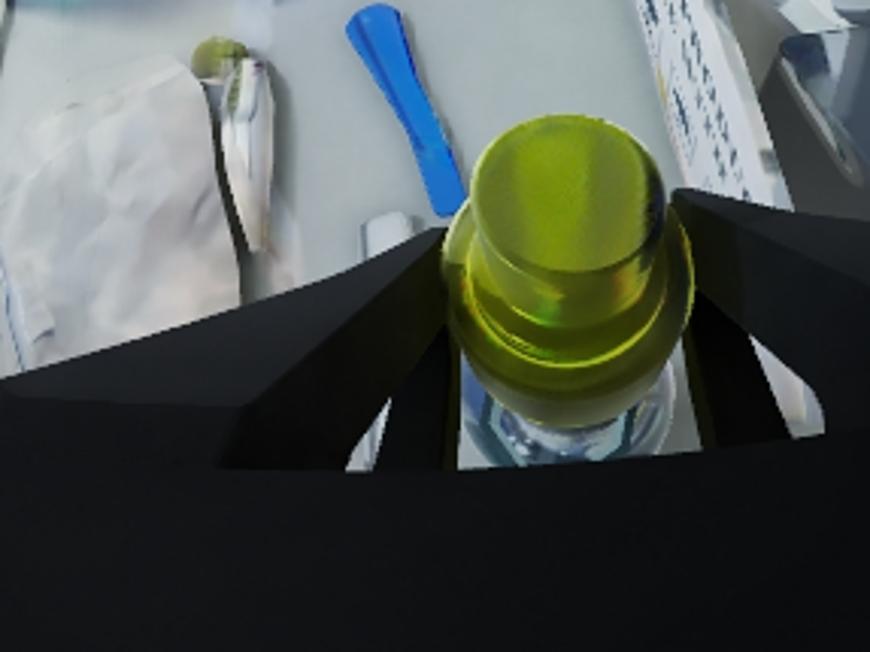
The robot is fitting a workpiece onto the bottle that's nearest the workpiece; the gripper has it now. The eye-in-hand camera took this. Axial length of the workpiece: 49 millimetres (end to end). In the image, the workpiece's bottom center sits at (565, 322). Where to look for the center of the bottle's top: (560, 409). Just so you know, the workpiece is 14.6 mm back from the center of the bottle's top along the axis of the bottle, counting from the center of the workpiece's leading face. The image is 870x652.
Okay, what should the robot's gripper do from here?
Swing the workpiece's top 6° down in the image, pivoting on its bottom. Move the workpiece 1 mm left and 11 mm down in the image. Then guide it straight on.
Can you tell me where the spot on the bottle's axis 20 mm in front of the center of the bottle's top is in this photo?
(559, 404)
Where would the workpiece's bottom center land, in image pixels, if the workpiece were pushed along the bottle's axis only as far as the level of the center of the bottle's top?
(565, 333)
